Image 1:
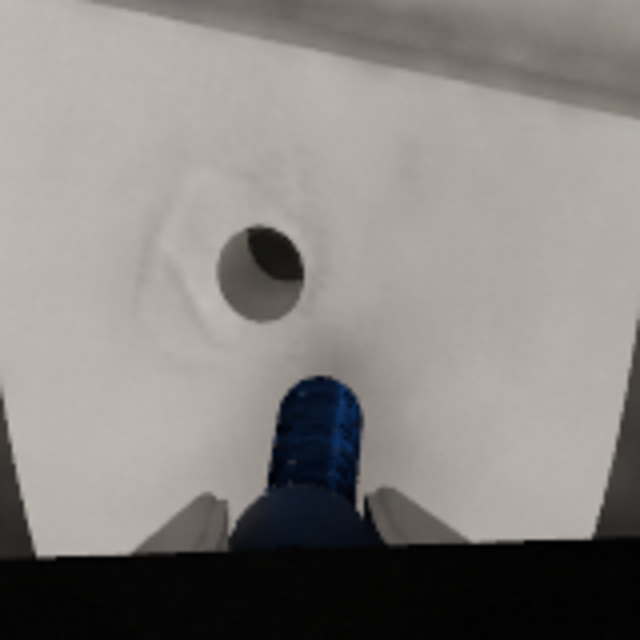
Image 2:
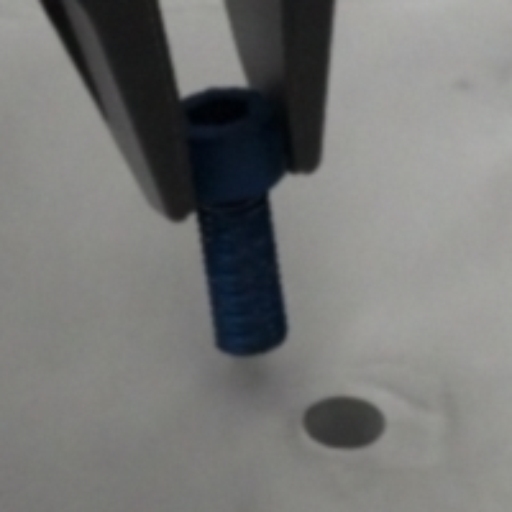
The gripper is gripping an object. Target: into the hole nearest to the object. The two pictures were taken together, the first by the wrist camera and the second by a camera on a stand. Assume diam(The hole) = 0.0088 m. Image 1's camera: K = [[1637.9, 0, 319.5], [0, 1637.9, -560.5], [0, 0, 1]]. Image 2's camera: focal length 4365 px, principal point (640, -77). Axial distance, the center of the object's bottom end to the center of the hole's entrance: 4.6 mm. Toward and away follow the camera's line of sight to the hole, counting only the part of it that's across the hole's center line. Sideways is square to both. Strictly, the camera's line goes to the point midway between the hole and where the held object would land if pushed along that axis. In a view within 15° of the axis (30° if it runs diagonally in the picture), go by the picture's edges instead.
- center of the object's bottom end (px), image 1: (320, 414)
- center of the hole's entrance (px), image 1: (260, 274)
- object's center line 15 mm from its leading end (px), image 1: (308, 515)
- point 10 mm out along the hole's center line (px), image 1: (237, 304)
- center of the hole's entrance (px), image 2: (344, 421)
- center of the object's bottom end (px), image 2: (252, 340)
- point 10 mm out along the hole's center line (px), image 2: (348, 349)
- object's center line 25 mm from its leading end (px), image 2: (222, 138)
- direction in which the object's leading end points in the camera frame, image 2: [0.09, 0.91, 0.40]
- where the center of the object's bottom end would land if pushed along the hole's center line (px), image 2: (250, 373)
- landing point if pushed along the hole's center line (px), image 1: (329, 397)
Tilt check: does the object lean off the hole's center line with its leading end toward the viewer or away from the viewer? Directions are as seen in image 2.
toward
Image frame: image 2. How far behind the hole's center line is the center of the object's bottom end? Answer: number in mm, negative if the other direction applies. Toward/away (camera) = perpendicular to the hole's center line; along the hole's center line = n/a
7.7
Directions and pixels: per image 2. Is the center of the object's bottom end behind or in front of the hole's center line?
behind
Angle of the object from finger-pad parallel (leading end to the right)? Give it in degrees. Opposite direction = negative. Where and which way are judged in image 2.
-6
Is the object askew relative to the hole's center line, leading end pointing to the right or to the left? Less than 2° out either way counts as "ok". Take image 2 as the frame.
right
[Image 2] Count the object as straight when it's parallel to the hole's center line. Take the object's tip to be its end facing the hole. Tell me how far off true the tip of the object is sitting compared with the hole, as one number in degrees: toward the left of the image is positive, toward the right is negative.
-10°
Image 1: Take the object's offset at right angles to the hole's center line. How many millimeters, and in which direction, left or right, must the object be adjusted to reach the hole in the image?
11.9 mm, left
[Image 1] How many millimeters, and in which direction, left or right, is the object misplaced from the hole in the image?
11.9 mm, right
